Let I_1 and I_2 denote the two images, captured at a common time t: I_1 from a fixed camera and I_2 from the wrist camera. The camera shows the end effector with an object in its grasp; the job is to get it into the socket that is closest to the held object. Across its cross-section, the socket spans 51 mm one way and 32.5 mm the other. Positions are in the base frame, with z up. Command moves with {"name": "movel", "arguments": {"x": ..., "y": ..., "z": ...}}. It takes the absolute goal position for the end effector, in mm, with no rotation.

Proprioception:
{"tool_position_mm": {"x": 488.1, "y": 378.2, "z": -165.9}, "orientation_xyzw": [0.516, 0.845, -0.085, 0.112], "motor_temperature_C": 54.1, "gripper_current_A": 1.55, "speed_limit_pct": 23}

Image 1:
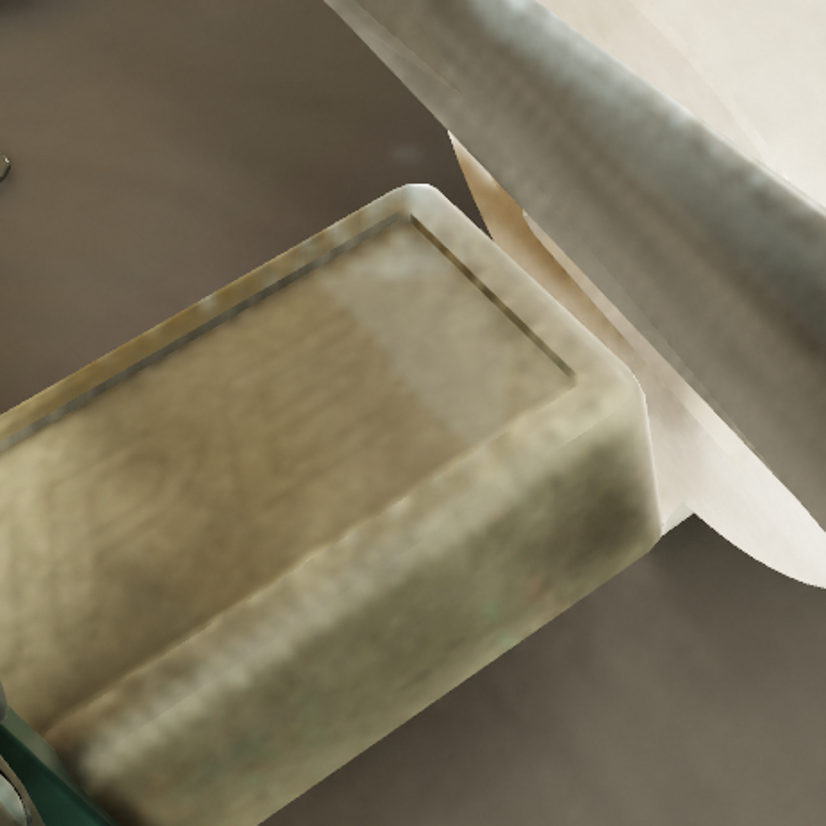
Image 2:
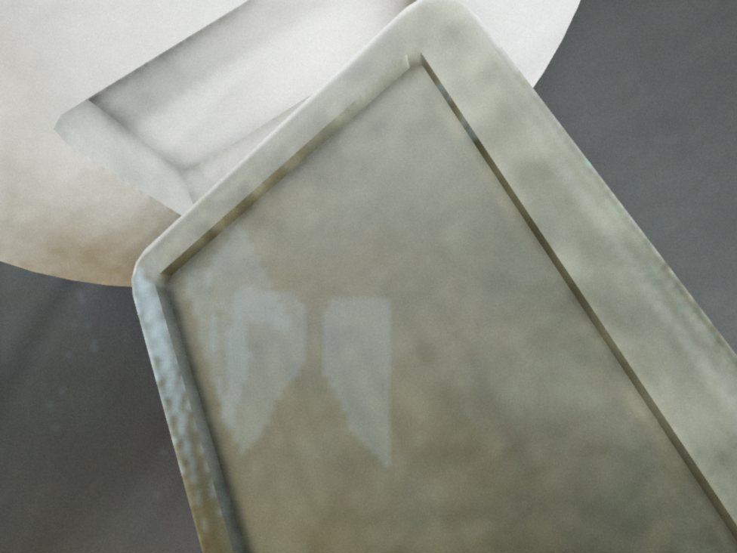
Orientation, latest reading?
[0.516, 0.845, -0.085, 0.112]
